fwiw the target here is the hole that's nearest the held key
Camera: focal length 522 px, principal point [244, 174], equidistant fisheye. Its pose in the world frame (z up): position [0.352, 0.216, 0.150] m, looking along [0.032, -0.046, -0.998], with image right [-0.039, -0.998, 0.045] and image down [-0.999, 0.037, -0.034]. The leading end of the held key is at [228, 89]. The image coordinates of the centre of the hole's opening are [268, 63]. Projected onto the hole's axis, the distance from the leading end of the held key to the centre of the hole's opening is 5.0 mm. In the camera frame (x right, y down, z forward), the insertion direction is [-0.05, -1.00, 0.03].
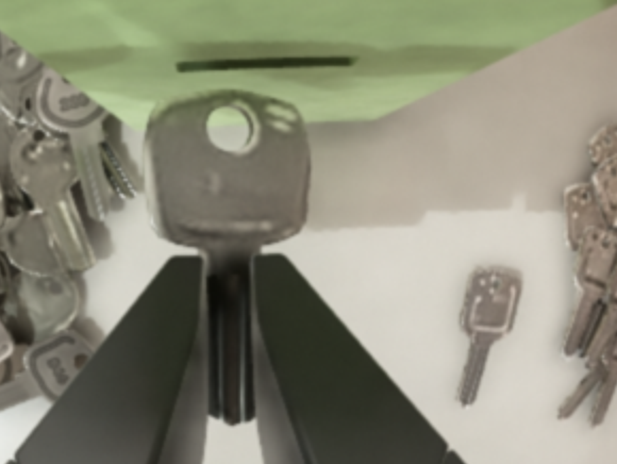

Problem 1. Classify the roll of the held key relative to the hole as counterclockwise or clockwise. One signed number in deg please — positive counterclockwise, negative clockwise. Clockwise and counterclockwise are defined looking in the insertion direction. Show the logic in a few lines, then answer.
Across its leading end, its midline runs from [169, 87] to [284, 92]
Matched to the hole, that would run from [168, 90] to [287, 89]
So it's rolled about 13° clockwise
Answer: -13
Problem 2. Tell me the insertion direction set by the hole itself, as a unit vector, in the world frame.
[1.00, 0.01, 0.00]
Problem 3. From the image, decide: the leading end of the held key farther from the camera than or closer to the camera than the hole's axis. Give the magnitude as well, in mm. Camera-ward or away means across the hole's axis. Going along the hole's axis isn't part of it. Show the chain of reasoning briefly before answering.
Leading end at [228, 89], hole at [268, 63]
Gap along the axis ≈ 5.0 mm
Pushed straight in, it lands at [226, 54]
Its miss has a component of 11.3 px closer to the camera
Scale that way ≈ 1.71 px/mm
Offset = 11.3 / 1.71 = 6.6 mm
Answer: 6.6 mm closer
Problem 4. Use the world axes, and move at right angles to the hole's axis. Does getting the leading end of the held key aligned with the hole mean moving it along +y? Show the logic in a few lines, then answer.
Move right ≈ 5.9 mm, along [0.01, -1.00, 0.07]
Move farther from the camera ≈ 6.6 mm, along [0.00, -0.07, -1.00]
y: 5.9 × -1.0 + 6.6 × -0.07 = -6.4 mm
Answer: No
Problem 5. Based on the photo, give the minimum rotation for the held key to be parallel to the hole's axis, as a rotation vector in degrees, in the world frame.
[0, -2, 2]
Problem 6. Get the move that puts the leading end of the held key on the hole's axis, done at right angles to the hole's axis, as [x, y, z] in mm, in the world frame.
[0.1, -6.3, -6.2]
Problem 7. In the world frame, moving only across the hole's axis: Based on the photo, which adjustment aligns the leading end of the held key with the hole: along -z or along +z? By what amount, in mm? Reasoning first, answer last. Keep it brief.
Move right ≈ 5.9 mm, along [0.01, -1.00, 0.07]
Move farther from the camera ≈ 6.6 mm, along [0.00, -0.07, -1.00]
z: 5.9 × 0.07 + 6.6 × -1.0 = -6.2 mm
Answer: 6.2 mm -z
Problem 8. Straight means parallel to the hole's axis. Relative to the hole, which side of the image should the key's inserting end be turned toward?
Left
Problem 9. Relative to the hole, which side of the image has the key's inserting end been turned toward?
Right
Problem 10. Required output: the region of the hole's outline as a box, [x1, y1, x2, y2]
[174, 56, 362, 72]
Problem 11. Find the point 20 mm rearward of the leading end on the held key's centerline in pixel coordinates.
[231, 236]
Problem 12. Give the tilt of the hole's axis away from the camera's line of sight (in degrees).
76
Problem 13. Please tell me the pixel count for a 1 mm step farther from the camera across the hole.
1.6
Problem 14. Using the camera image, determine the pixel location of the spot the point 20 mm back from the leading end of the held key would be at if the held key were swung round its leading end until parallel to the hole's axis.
[236, 236]
